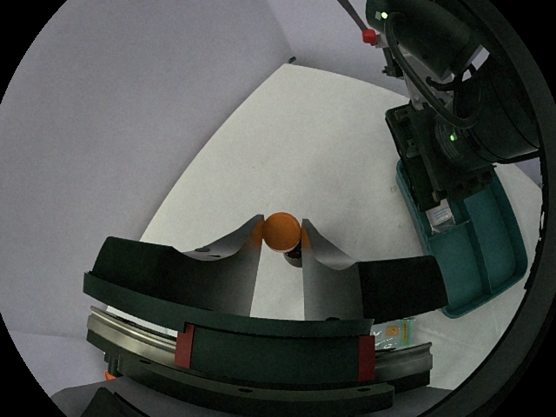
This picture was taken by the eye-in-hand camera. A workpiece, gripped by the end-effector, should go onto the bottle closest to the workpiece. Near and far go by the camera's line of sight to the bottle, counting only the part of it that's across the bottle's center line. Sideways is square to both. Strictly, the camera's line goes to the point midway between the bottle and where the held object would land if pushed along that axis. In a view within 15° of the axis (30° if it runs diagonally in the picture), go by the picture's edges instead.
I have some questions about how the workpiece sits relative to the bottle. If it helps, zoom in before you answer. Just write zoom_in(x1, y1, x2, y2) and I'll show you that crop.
zoom_in(250, 190, 350, 290)
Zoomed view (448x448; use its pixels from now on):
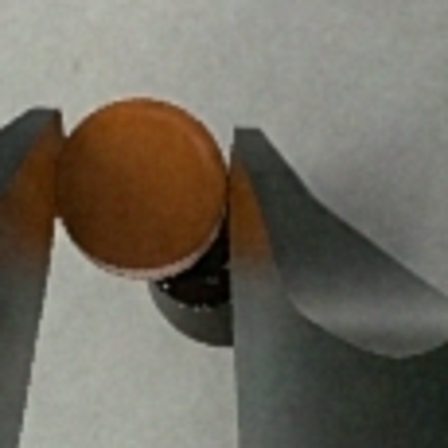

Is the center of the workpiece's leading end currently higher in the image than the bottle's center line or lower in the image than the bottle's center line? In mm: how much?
2.2 mm higher

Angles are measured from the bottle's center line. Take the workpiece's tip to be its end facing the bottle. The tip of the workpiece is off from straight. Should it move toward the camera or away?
toward

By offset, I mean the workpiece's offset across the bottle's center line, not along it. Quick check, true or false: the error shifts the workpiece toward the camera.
True

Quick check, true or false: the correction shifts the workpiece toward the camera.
False

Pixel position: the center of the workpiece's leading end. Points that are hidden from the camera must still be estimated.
[142, 197]

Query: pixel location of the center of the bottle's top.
[182, 230]

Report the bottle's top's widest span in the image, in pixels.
117

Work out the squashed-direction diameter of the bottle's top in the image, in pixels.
107

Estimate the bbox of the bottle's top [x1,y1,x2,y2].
[129, 174, 238, 288]

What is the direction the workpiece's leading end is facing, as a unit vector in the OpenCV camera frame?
[0.05, 0.27, 0.96]

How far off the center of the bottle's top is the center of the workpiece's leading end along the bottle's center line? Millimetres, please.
29.0 mm

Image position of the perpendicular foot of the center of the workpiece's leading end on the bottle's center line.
[128, 203]

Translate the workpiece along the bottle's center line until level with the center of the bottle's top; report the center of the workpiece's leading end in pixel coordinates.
[195, 225]

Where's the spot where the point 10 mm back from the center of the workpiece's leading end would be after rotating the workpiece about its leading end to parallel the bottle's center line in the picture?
[120, 185]
